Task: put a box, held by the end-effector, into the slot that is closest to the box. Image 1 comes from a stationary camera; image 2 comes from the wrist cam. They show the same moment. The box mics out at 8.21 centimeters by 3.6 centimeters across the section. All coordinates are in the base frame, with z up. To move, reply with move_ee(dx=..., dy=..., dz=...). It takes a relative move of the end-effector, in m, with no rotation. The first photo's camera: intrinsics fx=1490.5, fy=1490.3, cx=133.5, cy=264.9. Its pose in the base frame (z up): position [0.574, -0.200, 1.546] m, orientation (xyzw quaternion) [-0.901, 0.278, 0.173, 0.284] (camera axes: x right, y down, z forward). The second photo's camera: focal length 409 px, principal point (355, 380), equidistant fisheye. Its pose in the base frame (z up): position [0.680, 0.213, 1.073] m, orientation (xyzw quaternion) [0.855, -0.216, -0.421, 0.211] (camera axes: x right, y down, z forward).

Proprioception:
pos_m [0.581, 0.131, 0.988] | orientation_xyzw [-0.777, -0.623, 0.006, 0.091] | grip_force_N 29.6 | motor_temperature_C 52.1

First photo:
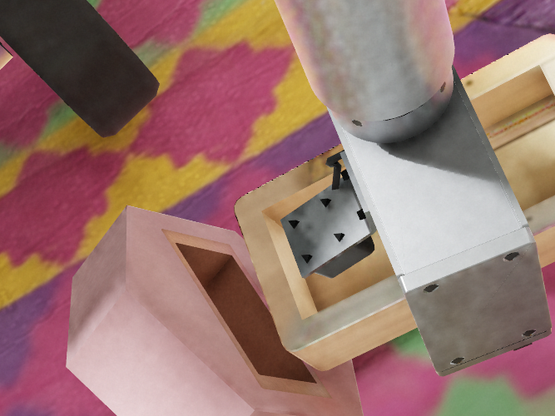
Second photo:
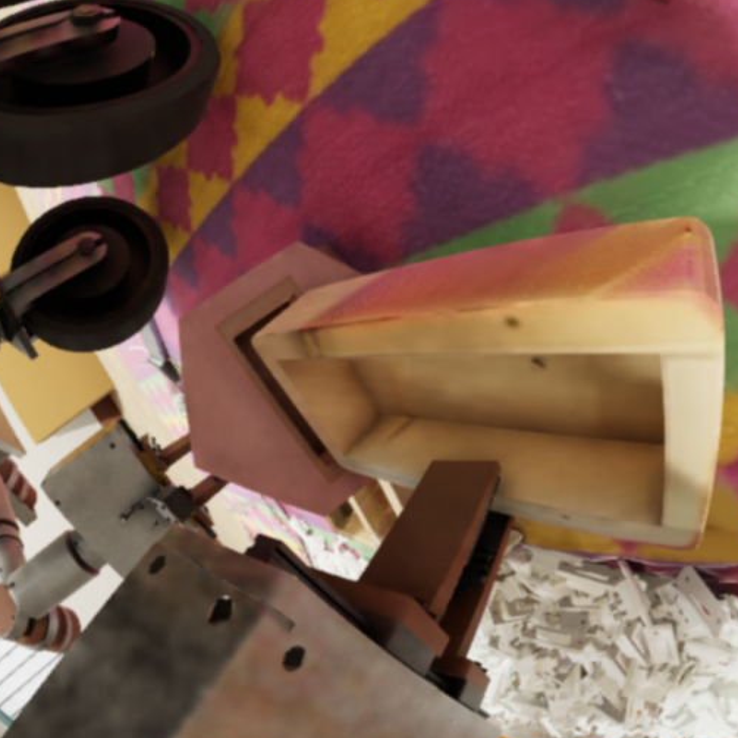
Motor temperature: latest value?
52.1 C
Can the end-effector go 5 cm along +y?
move_ee(dx=0.000, dy=0.050, dz=0.000)
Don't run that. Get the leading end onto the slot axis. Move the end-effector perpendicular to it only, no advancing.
move_ee(dx=-0.001, dy=0.002, dz=0.002)
